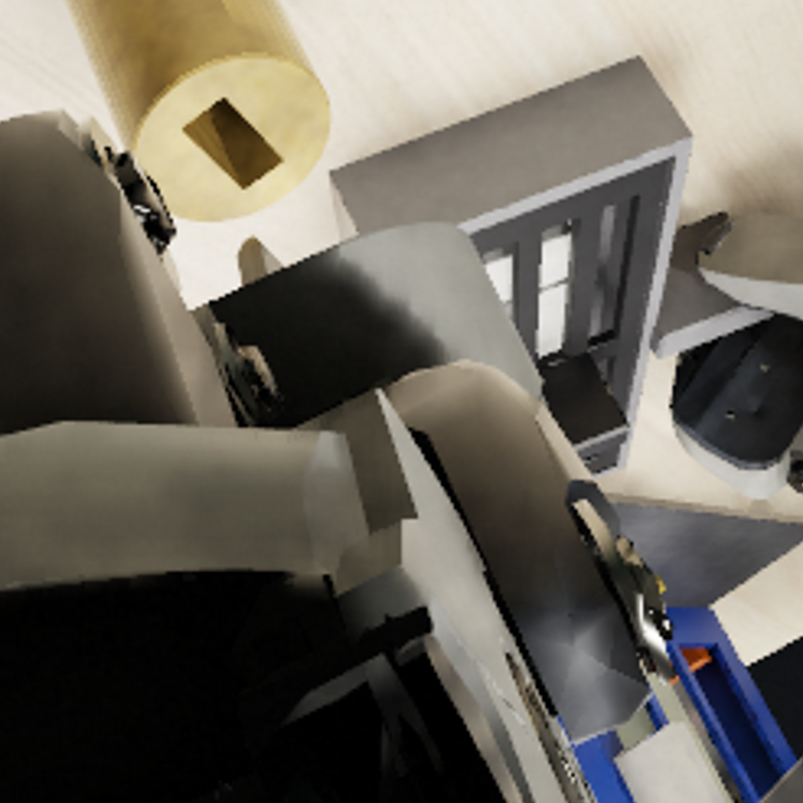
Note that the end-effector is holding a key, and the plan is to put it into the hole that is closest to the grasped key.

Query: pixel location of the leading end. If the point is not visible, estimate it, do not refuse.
x=267, y=256
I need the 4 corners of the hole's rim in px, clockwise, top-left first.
x=180, y=129, x=224, y=95, x=285, y=160, x=243, y=190
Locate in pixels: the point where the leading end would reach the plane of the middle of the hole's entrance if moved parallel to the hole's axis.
x=228, y=168
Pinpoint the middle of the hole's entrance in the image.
x=234, y=145
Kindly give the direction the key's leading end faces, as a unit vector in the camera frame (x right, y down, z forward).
[-0.20, -0.86, 0.47]
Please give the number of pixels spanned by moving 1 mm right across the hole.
7.1
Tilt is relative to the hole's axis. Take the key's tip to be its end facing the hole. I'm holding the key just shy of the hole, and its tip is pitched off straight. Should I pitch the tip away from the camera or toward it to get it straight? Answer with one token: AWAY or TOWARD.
TOWARD
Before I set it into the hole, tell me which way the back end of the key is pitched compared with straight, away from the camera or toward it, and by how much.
Toward the camera by 5°
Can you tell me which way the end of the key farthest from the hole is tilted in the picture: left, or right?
Left
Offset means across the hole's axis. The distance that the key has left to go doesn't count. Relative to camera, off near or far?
Far
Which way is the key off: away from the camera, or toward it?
away
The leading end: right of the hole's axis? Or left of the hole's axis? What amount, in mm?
2.1 mm left
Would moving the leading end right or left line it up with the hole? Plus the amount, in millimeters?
2.1 mm right
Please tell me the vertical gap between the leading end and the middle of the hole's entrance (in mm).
17.0
